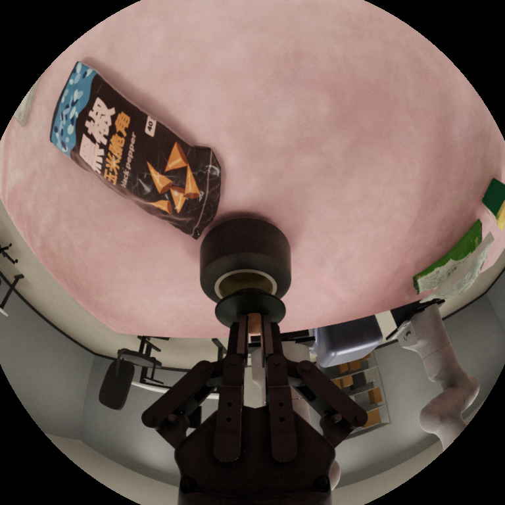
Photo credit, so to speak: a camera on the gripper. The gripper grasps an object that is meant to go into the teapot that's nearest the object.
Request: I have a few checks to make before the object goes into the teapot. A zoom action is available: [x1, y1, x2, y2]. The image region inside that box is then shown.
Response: [180, 250, 310, 380]
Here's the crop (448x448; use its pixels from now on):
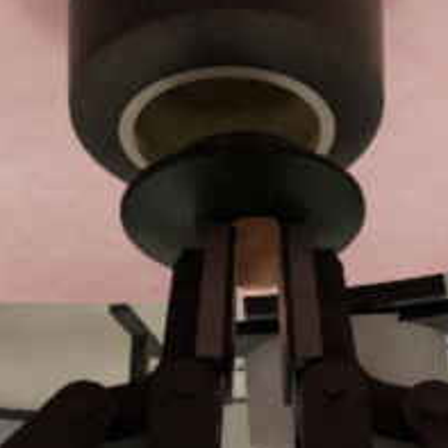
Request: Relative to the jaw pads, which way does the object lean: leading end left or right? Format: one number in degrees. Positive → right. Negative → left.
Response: -1
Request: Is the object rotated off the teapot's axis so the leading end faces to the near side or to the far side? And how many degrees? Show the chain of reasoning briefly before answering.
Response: Leading end at [242, 183]
20 mm back along its center line: [243, 249]
If it were straight, that would be at [244, 252]
The difference has a component of 2.9 px to the near side
At about 1.79 px/mm, that's 2.9 / 1.79 = 1.6 mm
Its tail end leans asin(1.6 / 20) = 5° that way, so its leading end points to the far side
Answer: 5 degrees to the far side
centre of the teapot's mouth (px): [227, 139]
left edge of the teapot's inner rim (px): [132, 140]
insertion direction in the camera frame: [-0.03, -0.68, 0.73]
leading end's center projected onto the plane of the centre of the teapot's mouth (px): [240, 140]
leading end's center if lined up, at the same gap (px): [227, 181]
